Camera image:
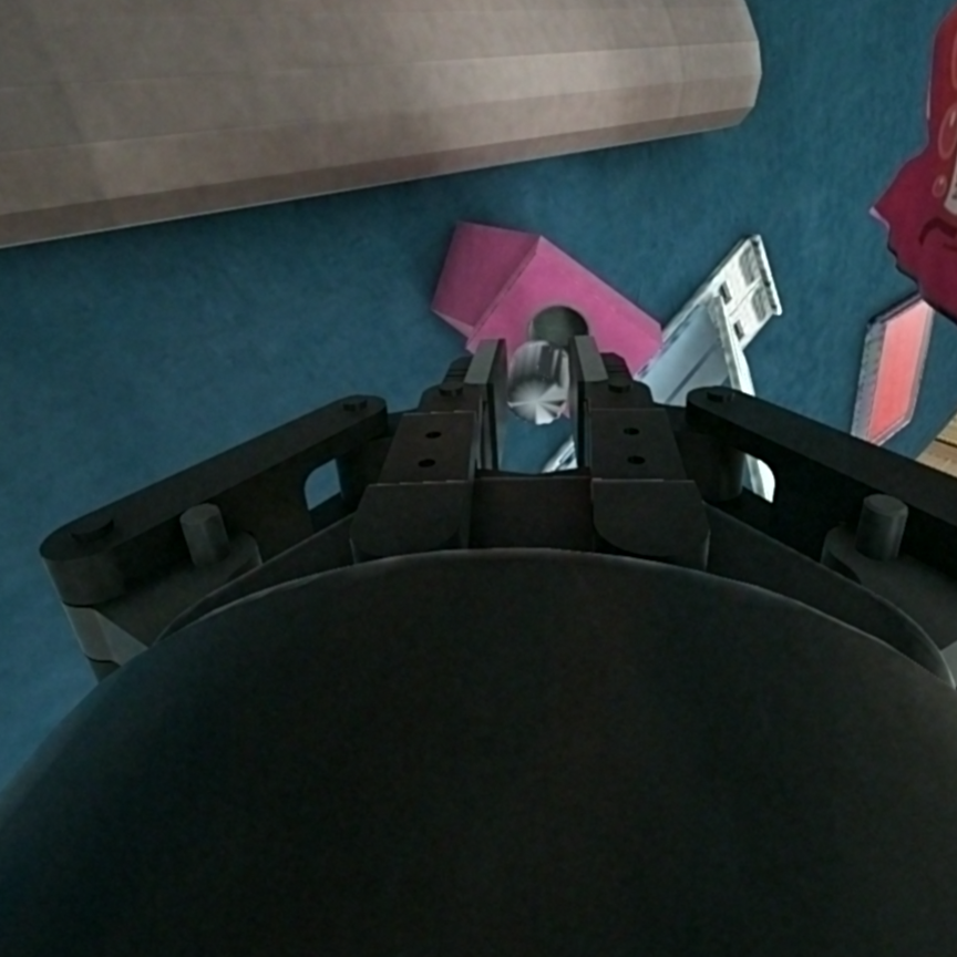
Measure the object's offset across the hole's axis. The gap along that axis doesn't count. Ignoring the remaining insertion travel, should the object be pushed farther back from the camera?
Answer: Yes.
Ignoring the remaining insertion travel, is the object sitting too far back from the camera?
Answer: No.
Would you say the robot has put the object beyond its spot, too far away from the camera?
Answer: No
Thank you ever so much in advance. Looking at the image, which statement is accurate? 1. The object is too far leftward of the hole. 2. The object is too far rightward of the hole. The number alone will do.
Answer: 1
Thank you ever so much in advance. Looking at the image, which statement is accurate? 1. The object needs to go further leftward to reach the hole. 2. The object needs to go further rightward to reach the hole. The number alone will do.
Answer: 2
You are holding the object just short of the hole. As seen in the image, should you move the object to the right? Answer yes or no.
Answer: Yes
